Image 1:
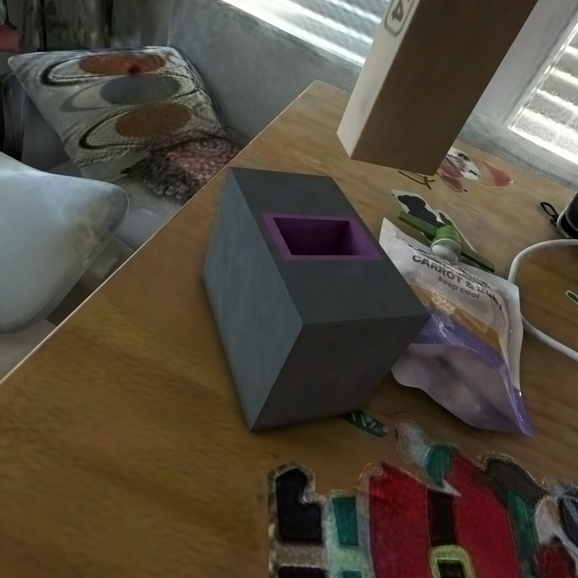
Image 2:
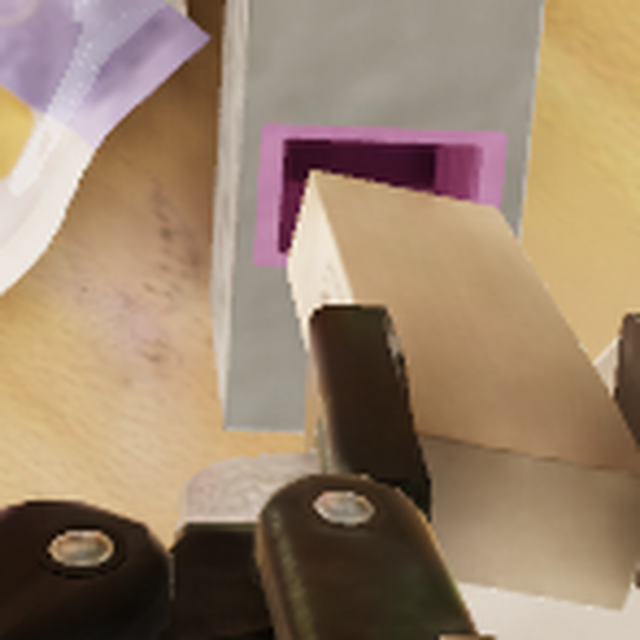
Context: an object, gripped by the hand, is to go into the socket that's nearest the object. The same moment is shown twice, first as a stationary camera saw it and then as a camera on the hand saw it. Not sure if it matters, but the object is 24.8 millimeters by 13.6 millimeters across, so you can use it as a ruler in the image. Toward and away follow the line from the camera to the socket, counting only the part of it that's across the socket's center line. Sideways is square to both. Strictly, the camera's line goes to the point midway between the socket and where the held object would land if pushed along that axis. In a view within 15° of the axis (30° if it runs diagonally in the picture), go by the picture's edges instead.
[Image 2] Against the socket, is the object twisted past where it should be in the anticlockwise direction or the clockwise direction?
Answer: clockwise
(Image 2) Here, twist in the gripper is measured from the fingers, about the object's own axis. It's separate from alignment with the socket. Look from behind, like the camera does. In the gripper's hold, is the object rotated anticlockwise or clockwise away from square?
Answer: It's rotated clockwise by 11 degrees.
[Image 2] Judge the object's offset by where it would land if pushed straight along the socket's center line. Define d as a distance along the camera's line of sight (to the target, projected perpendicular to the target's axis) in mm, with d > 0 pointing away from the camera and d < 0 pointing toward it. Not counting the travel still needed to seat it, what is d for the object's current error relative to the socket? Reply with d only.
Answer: -6.5
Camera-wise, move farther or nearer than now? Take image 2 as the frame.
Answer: Farther
